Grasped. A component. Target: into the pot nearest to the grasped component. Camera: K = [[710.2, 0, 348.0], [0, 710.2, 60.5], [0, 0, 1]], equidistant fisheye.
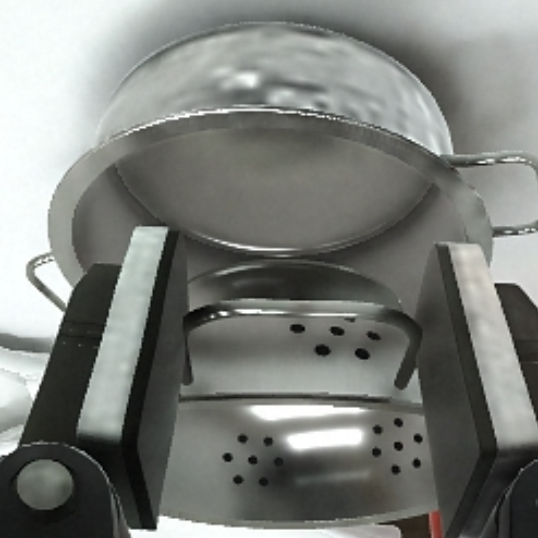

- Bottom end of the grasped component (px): [285, 322]
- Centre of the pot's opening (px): [268, 272]
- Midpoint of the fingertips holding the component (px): [301, 283]
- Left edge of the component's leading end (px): [168, 317]
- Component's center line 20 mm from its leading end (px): [285, 398]
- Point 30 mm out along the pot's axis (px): [263, 393]
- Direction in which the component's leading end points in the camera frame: [-0.05, -0.65, 0.76]
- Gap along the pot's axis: 3.7 mm
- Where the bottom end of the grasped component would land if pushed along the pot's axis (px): [285, 309]
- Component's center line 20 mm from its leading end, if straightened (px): [284, 397]
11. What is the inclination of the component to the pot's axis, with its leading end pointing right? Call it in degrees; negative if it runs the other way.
-1.1
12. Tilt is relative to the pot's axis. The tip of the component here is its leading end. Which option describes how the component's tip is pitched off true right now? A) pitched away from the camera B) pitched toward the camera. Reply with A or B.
B
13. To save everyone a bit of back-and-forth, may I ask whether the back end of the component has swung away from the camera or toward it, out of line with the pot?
Away
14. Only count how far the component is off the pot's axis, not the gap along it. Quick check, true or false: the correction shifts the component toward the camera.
True
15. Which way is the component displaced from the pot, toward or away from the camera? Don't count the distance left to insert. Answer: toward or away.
away
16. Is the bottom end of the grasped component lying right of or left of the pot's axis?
Right
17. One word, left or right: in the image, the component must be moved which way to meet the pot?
left
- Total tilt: 1.9°
